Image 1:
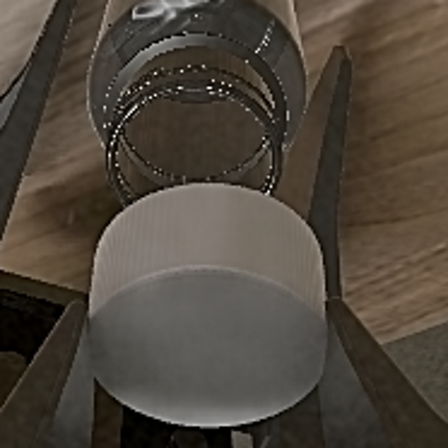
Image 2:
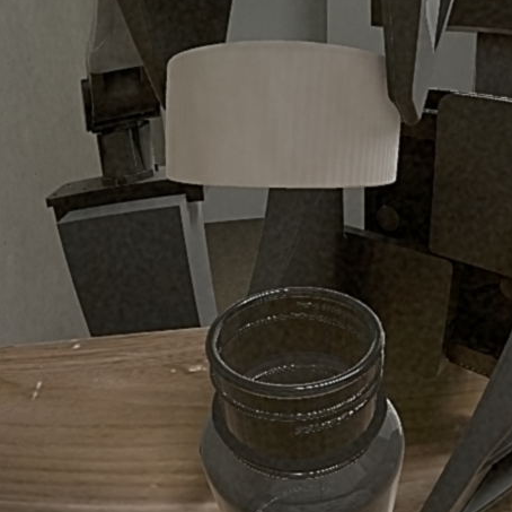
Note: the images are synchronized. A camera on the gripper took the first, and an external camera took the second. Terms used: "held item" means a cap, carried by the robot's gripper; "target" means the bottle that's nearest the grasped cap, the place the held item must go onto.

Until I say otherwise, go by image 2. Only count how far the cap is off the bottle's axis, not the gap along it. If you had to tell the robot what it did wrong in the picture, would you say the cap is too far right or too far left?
I'd say it's too far left.
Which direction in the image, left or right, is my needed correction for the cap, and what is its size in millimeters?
Right, 0.8 mm
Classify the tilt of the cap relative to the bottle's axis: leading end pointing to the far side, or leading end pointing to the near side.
Near side
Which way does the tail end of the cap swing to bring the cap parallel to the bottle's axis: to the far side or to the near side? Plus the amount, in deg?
Near side, 8°
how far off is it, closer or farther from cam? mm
farther, 5.1 mm
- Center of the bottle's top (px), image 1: x=193, y=165
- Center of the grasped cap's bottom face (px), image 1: x=207, y=271
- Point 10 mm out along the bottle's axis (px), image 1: x=192, y=193
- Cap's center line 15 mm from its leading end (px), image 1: x=205, y=339
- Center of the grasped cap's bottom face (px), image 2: x=280, y=172
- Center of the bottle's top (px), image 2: x=293, y=329
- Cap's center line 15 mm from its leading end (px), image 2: x=285, y=82
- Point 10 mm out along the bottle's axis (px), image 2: x=290, y=281
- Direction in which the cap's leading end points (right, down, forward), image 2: [-0.07, 0.89, 0.44]
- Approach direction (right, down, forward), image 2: [-0.01, 0.82, 0.57]
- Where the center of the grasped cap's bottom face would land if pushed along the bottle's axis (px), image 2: x=288, y=314
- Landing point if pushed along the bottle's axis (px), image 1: x=208, y=185
